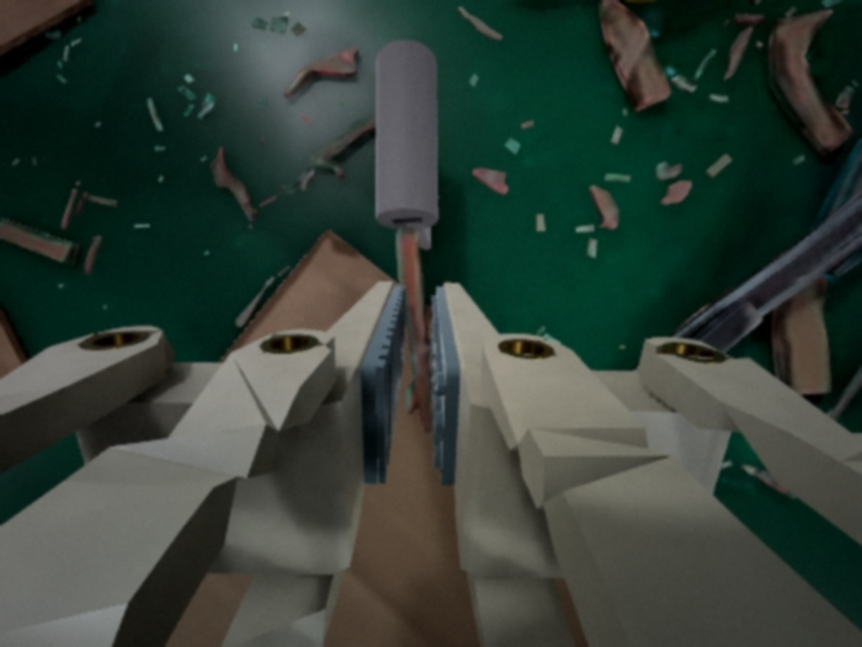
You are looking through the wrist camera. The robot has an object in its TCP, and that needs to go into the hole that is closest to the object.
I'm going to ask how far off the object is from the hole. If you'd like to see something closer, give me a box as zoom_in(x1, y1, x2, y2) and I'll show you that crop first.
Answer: zoom_in(340, 160, 510, 330)
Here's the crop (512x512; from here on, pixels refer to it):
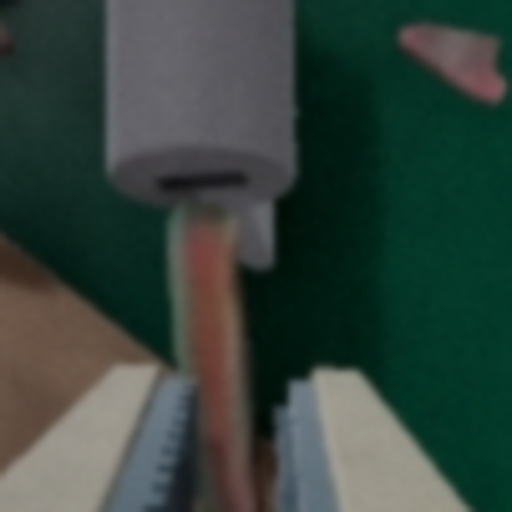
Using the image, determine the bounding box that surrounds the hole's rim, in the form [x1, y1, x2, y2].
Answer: [152, 171, 251, 191]
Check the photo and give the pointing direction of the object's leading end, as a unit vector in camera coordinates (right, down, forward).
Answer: [-0.11, -0.99, 0.06]
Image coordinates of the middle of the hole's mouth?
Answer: (202, 181)
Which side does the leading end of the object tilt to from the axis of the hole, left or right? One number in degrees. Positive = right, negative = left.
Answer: -6
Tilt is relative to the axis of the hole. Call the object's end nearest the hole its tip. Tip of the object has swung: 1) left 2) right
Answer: 1
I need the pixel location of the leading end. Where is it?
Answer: (197, 198)
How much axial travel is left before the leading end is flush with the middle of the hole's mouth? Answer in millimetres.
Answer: 2 mm
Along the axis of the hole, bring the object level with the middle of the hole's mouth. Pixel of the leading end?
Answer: (197, 175)
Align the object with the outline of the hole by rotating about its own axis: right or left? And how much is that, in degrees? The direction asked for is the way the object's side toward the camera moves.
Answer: Can't tell exactly from this view: somewhere between 9° left and 23° right. I'd look again from closer, or from another side.
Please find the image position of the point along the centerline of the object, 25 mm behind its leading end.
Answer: (225, 461)
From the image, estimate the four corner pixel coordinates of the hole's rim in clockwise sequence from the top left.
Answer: (152, 177), (243, 171), (251, 185), (162, 191)
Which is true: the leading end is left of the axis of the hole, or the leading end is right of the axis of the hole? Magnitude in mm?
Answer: 0 mm
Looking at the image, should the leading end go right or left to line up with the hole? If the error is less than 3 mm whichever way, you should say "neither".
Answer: neither
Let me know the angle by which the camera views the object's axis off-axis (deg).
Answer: 72°
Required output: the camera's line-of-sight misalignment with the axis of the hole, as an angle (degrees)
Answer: 70°
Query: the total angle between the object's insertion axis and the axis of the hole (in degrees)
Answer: 6°
